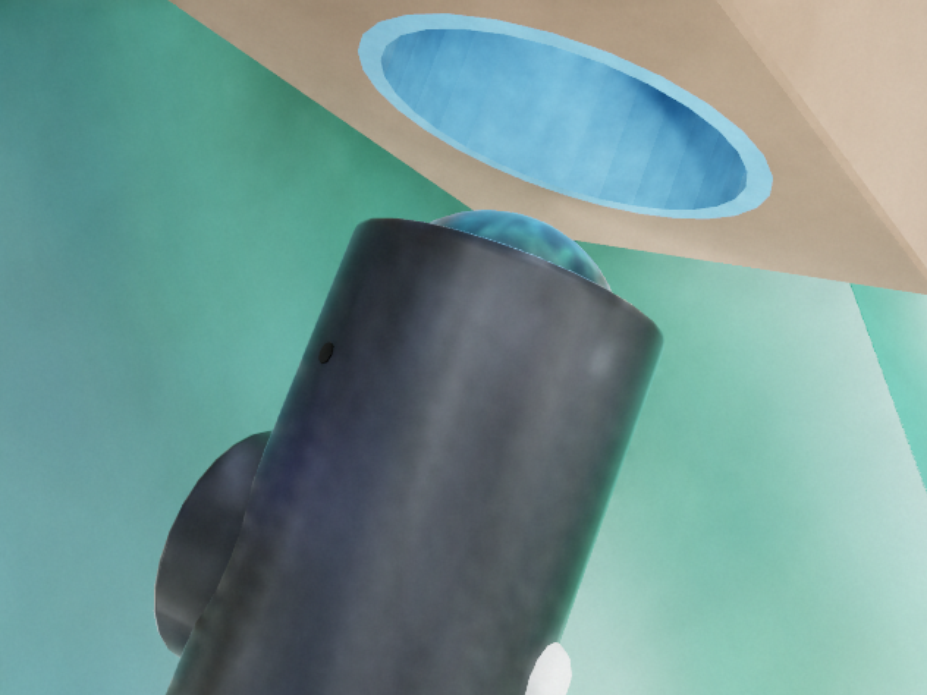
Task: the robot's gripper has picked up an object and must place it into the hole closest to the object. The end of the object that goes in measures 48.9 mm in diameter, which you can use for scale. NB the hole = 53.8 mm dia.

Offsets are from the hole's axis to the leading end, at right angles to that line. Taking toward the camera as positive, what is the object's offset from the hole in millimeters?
-11 mm

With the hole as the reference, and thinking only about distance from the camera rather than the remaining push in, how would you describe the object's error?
Further from the camera than the target

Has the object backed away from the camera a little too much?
Yes

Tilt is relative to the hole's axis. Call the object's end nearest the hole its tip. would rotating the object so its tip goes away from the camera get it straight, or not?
no
